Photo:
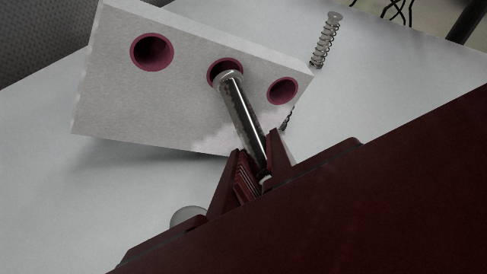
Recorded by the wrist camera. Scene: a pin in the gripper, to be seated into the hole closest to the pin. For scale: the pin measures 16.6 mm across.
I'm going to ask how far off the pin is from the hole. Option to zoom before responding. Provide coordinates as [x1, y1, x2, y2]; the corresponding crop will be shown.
[170, 30, 330, 190]
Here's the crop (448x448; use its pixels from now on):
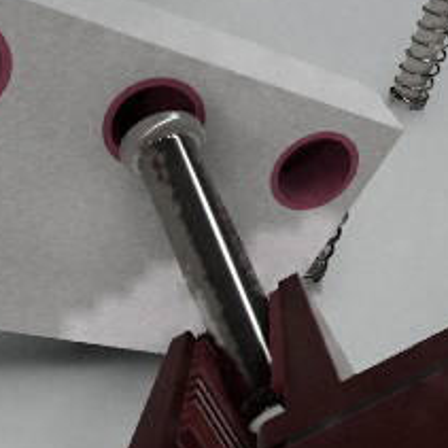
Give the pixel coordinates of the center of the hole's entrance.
(154, 125)
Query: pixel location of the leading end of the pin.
(159, 139)
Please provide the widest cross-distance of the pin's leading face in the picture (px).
87
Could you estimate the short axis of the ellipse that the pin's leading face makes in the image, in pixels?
53
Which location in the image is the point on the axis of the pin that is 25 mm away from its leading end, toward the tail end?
(205, 244)
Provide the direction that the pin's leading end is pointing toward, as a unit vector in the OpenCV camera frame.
[-0.35, -0.83, 0.44]
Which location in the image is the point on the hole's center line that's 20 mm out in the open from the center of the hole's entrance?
(183, 185)
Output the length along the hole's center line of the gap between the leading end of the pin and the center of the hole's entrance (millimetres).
5.0
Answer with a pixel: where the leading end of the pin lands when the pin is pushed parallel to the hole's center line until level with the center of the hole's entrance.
(152, 125)
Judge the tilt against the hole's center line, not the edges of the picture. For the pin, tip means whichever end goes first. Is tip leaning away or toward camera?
toward
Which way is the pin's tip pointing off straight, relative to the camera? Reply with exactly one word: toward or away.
toward
